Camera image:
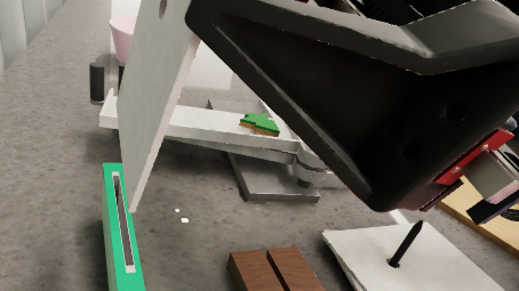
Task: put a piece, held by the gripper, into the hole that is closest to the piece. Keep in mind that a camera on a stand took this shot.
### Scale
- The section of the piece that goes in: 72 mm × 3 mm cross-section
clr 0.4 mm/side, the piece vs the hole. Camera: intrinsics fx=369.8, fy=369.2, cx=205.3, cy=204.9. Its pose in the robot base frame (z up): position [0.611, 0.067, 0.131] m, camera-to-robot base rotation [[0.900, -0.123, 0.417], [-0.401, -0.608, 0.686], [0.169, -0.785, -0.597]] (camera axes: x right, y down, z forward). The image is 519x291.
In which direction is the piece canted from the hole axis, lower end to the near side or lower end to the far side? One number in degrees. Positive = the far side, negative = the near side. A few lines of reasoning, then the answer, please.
If it were straight, the piece would be seen about 60° from end-on
It's seen about 49° from end-on
Its upper end leans 60 - 49 = 11° to the near side, so its lower end points to the far side
=> 11
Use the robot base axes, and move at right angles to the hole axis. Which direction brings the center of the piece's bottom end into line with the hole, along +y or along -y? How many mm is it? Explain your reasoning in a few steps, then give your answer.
Move right ≈ 0.3 mm, along [0.96, -0.27, 0.00]
Move to the far side ≈ 0.0 mm, along [0.27, 0.96, 0.00]
y: 0.3 × -0.27 + 0.0 × 0.96 = -0.1 mm
=> 0.1 mm -y
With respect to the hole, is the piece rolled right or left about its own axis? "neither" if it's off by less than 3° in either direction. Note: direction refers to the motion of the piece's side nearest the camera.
neither
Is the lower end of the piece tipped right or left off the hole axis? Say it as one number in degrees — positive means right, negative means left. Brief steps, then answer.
Lower end at [124, 152]
50 mm back along its center line: [153, 54]
If it were straight, that would be at [128, 38]
The difference has a component of 24.3 px right
At about 2.71 px/mm, that's 24.3 / 2.71 = 9.0 mm
Its upper end leans asin(9.0 / 50) = 10° that way, so its lower end points left
=> -10
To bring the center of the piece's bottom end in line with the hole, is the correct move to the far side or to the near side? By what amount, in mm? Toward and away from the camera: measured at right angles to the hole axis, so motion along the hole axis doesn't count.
0.0 mm
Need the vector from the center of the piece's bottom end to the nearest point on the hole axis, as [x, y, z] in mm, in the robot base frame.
[0.3, 0.0, 0.0]
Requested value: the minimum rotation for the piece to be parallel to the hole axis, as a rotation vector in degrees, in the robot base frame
[-14, -7, 0]
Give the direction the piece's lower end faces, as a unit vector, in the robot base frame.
[-0.12, 0.24, -0.96]
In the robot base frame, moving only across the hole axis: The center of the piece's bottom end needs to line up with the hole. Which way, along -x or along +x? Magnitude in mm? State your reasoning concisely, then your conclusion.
Move right ≈ 0.3 mm, along [0.96, -0.27, 0.00]
Move to the far side ≈ 0.0 mm, along [0.27, 0.96, 0.00]
x: 0.3 × 0.96 + 0.0 × 0.27 = 0.3 mm
=> 0.3 mm +x
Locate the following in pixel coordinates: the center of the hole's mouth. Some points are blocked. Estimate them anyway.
[121, 214]
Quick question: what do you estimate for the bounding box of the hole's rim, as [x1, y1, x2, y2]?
[112, 175, 134, 265]
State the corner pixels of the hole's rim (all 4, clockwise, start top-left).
[112, 175], [119, 175], [134, 265], [125, 265]
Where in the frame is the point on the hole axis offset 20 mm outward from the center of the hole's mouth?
[123, 183]
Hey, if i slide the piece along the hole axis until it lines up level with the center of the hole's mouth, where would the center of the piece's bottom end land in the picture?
[121, 214]
